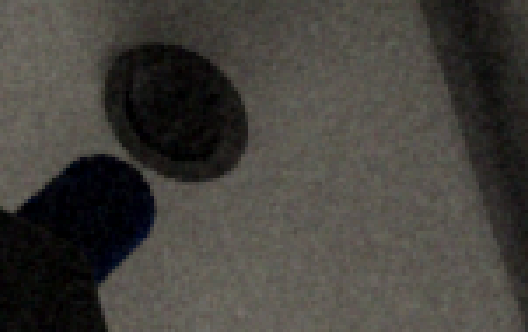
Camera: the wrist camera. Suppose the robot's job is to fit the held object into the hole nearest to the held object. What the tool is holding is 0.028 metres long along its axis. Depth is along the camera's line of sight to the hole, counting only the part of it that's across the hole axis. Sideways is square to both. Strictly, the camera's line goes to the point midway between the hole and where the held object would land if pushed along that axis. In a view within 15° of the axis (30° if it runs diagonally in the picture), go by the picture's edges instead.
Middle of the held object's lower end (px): [107, 201]
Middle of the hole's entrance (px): [174, 114]
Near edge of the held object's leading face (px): [137, 166]
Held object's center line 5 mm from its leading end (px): [82, 224]
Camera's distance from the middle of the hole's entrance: 15.9 cm
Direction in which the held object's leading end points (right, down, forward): [0.41, -0.22, 0.89]
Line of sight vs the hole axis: 39 degrees
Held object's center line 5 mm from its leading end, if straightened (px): [79, 236]
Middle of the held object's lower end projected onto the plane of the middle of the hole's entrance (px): [154, 144]
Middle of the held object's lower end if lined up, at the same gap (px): [127, 171]
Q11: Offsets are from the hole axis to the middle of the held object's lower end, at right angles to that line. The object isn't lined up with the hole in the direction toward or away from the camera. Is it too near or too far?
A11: Too far
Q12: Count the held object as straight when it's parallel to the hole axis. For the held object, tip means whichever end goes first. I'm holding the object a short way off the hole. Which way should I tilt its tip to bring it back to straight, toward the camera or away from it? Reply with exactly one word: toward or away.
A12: toward
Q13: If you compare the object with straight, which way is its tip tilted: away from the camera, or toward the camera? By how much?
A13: Away from the camera, 12 degrees
